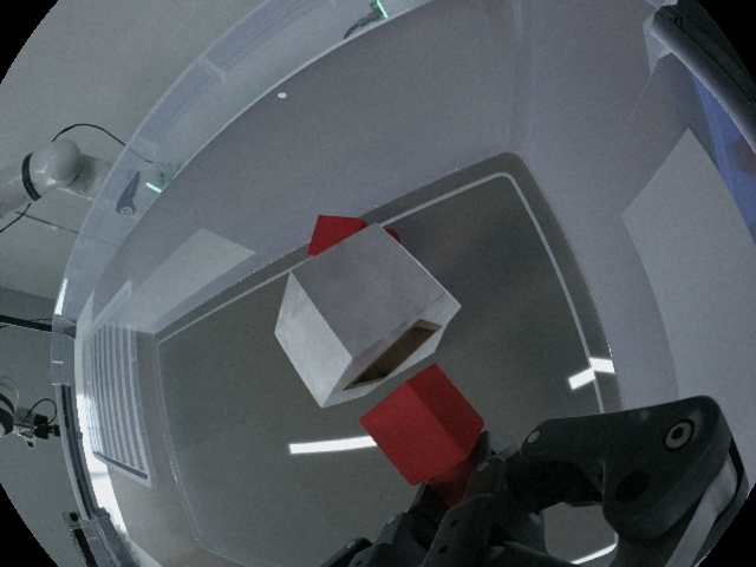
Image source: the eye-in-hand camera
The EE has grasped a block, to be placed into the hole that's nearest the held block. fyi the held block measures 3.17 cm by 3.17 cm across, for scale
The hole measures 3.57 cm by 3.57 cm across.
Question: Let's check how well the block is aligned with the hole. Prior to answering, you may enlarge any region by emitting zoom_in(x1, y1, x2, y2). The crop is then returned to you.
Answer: zoom_in(260, 270, 540, 550)
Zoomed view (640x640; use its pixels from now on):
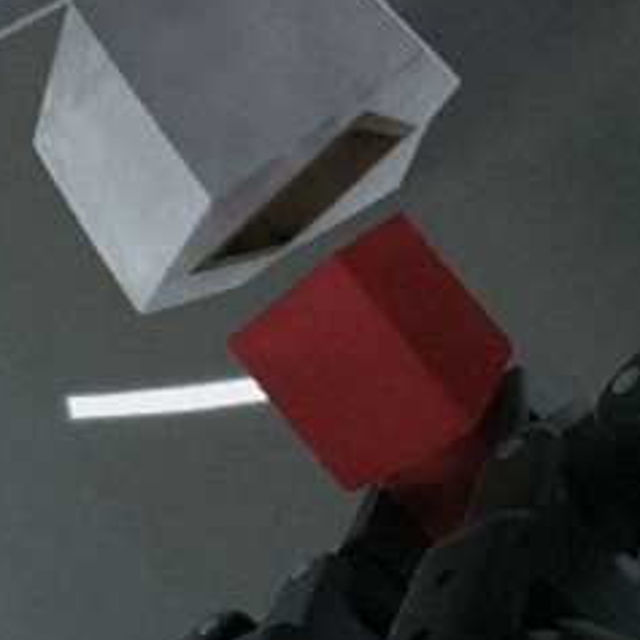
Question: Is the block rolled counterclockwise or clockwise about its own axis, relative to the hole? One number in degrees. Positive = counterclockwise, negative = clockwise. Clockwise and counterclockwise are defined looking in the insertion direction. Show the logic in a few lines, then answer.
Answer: Across its leading end, its midline runs from [265, 315] to [372, 228]
Matched to the hole, that would run from [258, 320] to [377, 224]
So it's rolled about 12° counterclockwise
Answer: 12
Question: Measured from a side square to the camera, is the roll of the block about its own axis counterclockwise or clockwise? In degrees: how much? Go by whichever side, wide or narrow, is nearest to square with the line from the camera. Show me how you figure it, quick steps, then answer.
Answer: Across its leading end, its midline runs from [265, 315] to [372, 228]
Square to the camera, that would run from [250, 324] to [380, 224]
So it's rolled about 33° counterclockwise
Answer: counterclockwise, 33 deg
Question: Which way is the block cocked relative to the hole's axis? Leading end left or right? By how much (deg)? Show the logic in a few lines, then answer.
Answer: Leading end at [315, 275]
50 mm back along its center line: [475, 466]
If it were straight, that would be at [479, 468]
The difference has a component of 2.3 px left
At about 5.31 px/mm, that's 2.3 / 5.31 = 0.4 mm
Its back end leans asin(0.4 / 50) = 0° that way
Answer: 0 deg
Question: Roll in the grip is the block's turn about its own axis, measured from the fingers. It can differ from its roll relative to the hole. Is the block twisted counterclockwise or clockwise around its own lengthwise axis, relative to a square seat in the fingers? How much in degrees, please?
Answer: counterclockwise, 12 deg
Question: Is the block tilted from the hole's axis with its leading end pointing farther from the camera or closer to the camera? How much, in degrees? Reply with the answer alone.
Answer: closer, 3 deg
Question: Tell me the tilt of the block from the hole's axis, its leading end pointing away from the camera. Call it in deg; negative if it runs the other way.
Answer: -3
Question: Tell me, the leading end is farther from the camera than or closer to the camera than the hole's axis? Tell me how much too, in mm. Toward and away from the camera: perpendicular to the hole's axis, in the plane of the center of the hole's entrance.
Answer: Hard to tell from this view: somewhere between 6.0 mm closer and 5.0 mm farther. A closer look or another angle would help.
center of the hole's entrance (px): [315, 195]
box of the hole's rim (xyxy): [208, 127, 402, 261]
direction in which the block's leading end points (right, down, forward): [-0.60, -0.71, 0.37]
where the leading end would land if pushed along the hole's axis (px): [278, 228]
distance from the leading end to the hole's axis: 10.0 mm
